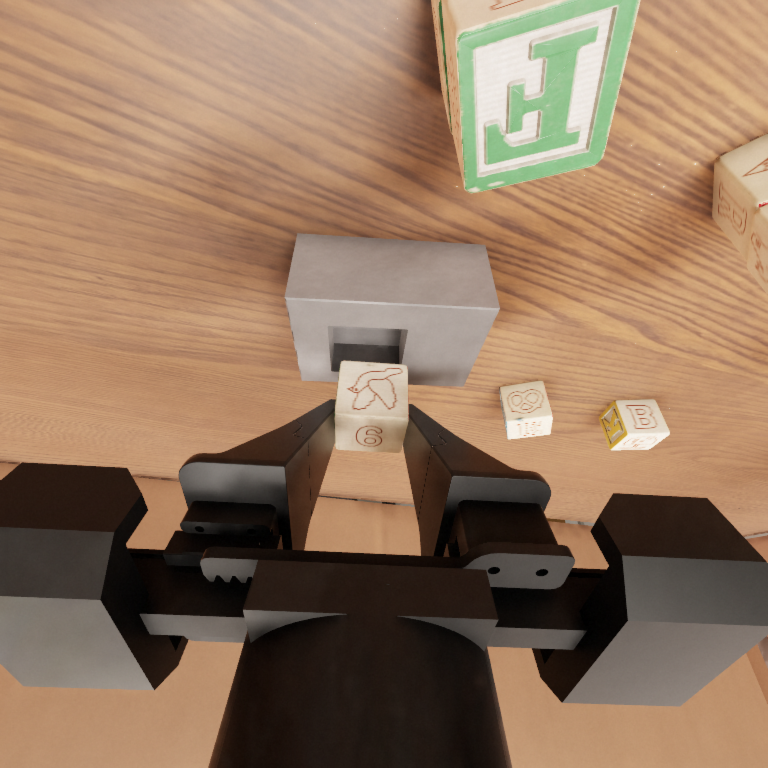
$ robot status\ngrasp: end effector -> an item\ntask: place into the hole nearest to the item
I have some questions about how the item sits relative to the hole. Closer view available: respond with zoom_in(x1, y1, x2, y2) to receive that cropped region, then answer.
zoom_in(310, 290, 480, 460)
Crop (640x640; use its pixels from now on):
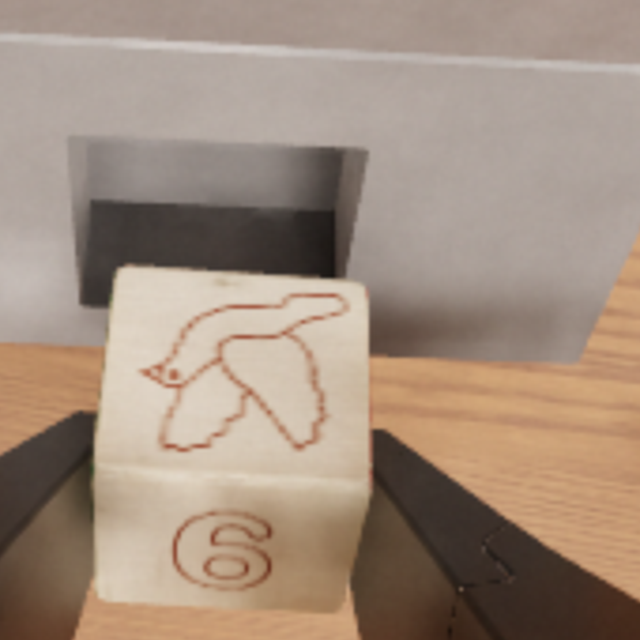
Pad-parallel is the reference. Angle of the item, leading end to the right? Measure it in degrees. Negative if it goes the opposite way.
0
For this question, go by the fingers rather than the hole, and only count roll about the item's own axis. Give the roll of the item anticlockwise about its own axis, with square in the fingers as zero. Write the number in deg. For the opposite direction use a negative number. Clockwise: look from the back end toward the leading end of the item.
-1
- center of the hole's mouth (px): [213, 233]
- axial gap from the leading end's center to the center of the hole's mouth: 7 mm
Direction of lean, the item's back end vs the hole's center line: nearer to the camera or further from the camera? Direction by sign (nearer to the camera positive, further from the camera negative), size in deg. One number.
5
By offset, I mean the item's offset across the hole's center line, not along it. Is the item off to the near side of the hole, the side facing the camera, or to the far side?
far
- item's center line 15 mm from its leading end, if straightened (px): [233, 448]
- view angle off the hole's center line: 52 deg
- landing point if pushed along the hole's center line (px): [236, 297]
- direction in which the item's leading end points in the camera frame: [0.02, -0.79, 0.61]
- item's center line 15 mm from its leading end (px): [230, 442]
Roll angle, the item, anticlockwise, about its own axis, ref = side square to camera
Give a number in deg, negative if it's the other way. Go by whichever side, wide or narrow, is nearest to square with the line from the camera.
-1
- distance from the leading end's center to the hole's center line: 14 mm
